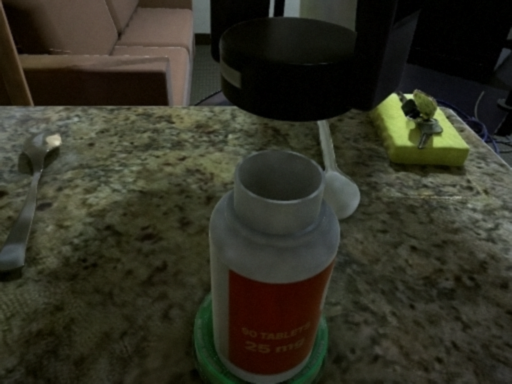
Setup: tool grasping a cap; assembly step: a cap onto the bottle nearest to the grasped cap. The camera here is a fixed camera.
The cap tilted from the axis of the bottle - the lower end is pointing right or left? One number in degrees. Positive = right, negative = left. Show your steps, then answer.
Lower end at (290, 88)
10 mm back along its center line: (293, 53)
If it were straight, that would be at (294, 53)
The difference has a component of 0.4 px left
At about 3.68 px/mm, that's 0.4 / 3.68 = 0.1 mm
Its tail end leans asin(0.1 / 10) = 1° that way, so its lower end points right
Final answer: +1
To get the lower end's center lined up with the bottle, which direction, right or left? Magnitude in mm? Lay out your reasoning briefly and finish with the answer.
Lower end at (290, 88), bottle at (279, 173)
Gap along the axis ≈ 32.9 mm
Pushed straight on, it lands at (280, 179)
Its miss has a component of 1.3 px right
Scale that way ≈ 2.91 px/mm
Offset = 1.3 / 2.91 = 0.4 mm
Final answer: 0.4 mm left
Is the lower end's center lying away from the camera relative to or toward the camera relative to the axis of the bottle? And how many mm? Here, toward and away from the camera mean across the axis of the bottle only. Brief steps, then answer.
Lower end at (290, 88), bottle at (279, 173)
Gap along the axis ≈ 32.9 mm
Pushed straight on, it lands at (280, 179)
Its miss has a component of 5.3 px toward the camera
Scale that way ≈ 1.72 px/mm
Offset = 5.3 / 1.72 = 3.1 mm
Final answer: 3.1 mm toward
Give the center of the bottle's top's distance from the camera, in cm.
13.6 cm
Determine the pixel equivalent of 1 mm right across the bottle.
2.9
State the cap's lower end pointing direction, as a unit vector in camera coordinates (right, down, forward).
[-0.03, 0.77, 0.64]
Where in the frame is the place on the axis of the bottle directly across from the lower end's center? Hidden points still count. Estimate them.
(289, 83)
